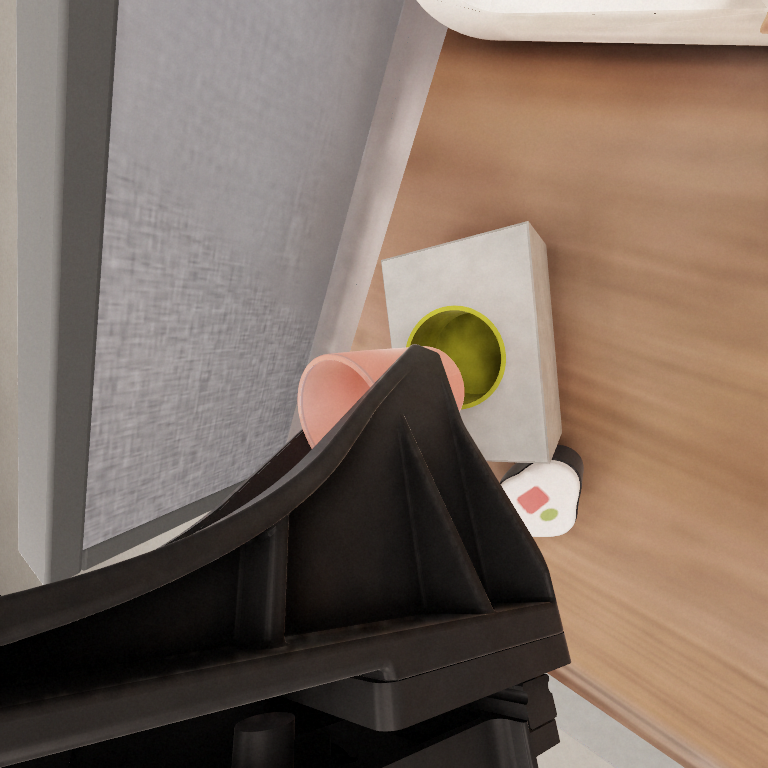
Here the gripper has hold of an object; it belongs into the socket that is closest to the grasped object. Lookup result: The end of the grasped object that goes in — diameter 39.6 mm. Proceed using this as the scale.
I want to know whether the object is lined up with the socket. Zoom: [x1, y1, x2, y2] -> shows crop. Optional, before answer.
[320, 280, 550, 510]
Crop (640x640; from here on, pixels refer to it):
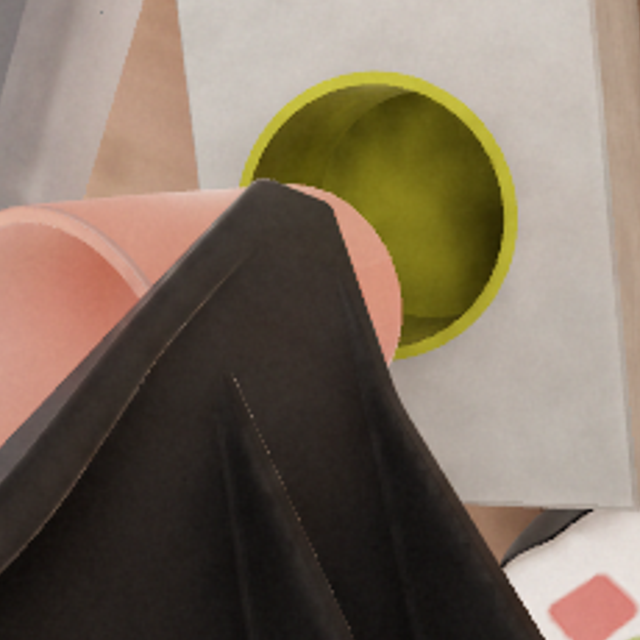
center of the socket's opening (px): (367, 220)
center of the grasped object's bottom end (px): (311, 293)
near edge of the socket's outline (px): (498, 178)
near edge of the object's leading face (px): (401, 269)
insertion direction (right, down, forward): [0.50, -0.14, 0.86]
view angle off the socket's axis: 20.2°
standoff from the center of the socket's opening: 6.7 mm
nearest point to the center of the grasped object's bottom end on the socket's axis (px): (351, 224)
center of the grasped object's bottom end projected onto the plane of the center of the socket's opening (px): (327, 287)
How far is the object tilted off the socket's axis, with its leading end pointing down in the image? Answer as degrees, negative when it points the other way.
-2.1
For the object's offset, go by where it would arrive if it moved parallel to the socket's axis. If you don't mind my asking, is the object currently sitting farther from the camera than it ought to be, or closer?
farther
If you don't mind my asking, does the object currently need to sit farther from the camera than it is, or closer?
closer
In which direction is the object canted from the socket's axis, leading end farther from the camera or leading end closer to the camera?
closer
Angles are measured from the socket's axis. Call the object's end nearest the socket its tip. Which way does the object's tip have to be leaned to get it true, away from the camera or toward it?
Away
